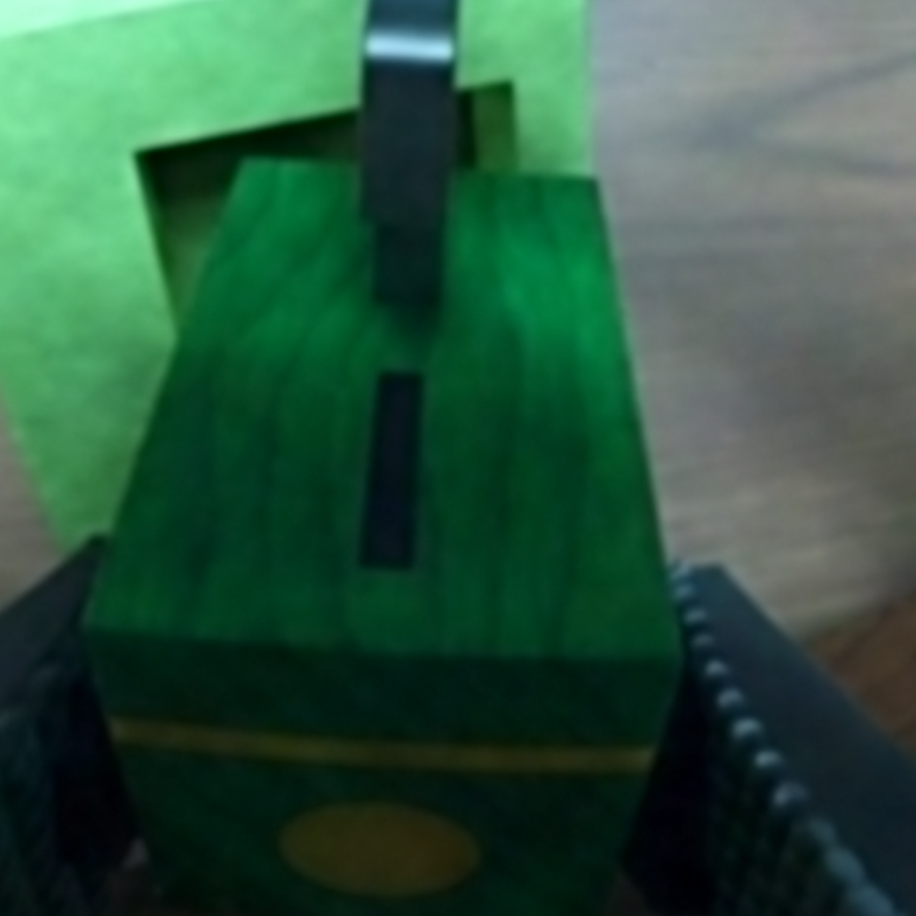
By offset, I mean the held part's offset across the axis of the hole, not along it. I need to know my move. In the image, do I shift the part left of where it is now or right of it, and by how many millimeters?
Left of it, 5 mm

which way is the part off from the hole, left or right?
right

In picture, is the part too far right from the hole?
Yes

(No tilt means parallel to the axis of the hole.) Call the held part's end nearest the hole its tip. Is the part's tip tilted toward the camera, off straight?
No.

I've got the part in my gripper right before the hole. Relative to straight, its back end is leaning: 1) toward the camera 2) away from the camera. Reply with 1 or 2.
1

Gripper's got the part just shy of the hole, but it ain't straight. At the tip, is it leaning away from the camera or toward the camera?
Away

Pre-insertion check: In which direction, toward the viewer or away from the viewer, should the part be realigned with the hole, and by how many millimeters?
Toward the viewer, 2 mm

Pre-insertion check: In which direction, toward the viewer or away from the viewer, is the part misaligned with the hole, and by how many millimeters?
Away from the viewer, 2 mm

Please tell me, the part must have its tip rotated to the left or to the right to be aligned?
To the left.

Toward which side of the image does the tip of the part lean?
Right

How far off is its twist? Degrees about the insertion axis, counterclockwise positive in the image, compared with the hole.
-7.3

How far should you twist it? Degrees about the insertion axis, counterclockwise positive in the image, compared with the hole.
+7.3
